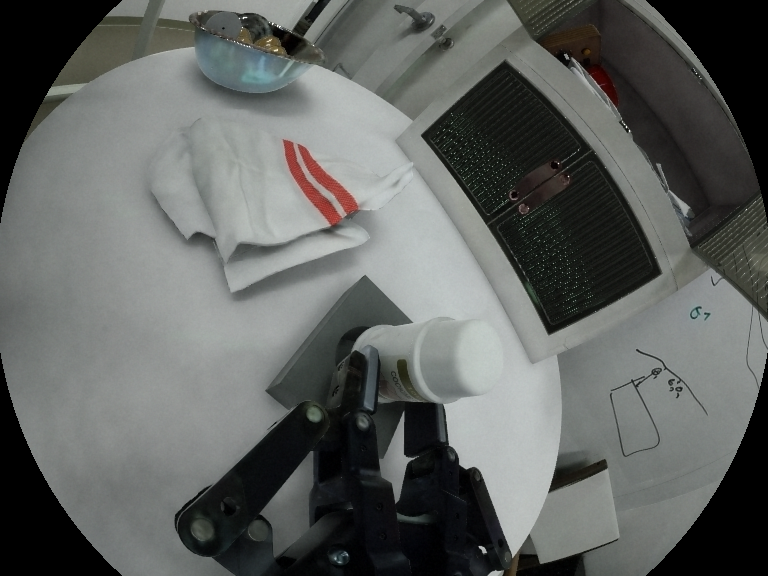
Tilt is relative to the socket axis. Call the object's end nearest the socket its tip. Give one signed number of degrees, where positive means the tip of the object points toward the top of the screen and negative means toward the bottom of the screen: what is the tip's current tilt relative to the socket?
10

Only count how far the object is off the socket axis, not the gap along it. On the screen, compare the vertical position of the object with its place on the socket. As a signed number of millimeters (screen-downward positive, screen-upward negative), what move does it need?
-2.6 mm

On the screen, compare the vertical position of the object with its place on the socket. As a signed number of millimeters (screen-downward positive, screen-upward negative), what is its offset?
+2.6 mm

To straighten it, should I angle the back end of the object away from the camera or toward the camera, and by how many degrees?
Away from the camera, 11 degrees

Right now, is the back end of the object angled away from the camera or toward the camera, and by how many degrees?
Toward the camera, 11 degrees
